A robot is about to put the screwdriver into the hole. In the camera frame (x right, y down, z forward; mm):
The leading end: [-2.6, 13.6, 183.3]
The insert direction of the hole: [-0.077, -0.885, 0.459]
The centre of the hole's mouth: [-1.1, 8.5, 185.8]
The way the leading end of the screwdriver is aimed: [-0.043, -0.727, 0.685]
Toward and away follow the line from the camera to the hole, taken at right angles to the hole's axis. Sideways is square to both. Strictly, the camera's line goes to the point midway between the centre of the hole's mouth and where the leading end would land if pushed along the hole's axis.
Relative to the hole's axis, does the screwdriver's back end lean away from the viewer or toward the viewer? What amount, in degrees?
Toward, 16 degrees
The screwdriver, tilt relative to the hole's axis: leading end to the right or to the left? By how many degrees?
Right, 1 degree
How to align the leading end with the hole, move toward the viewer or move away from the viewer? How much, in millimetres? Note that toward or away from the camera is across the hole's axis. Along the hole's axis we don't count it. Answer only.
Toward, 0.1 mm
